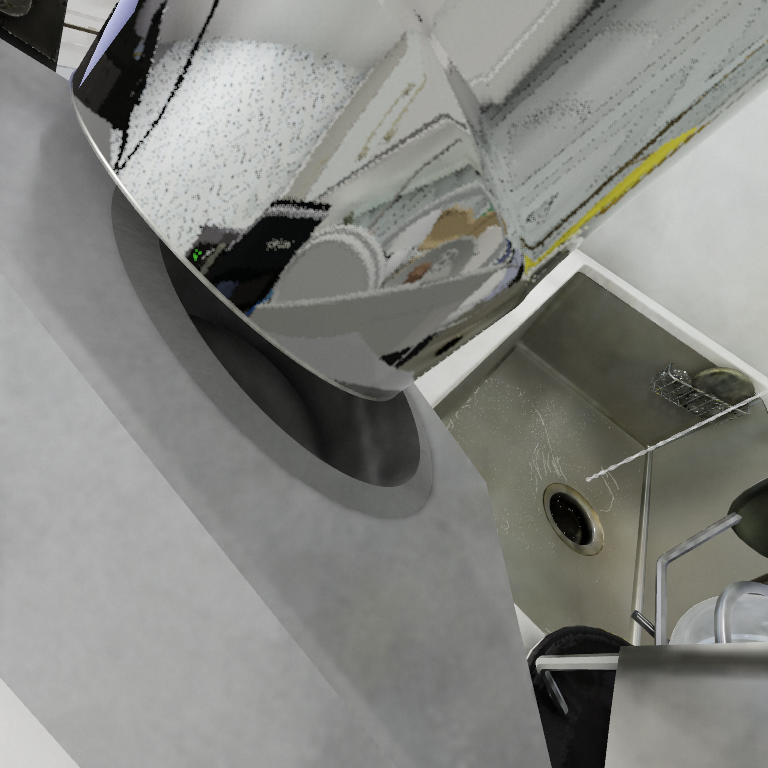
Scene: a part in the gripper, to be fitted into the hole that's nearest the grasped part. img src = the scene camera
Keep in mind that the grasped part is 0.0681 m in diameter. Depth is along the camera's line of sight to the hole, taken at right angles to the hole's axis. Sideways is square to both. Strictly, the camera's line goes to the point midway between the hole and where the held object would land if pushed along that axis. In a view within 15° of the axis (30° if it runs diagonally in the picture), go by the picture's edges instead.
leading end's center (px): (292, 261)
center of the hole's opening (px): (328, 338)
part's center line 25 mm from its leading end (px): (389, 166)
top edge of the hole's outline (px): (201, 195)
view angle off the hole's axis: 71 degrees
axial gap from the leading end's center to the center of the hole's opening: 5.8 mm
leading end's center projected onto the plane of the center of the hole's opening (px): (272, 279)
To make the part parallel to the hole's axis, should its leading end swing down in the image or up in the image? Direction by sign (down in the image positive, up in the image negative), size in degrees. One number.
-1
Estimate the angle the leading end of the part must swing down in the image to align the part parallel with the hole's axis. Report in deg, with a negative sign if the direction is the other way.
-1
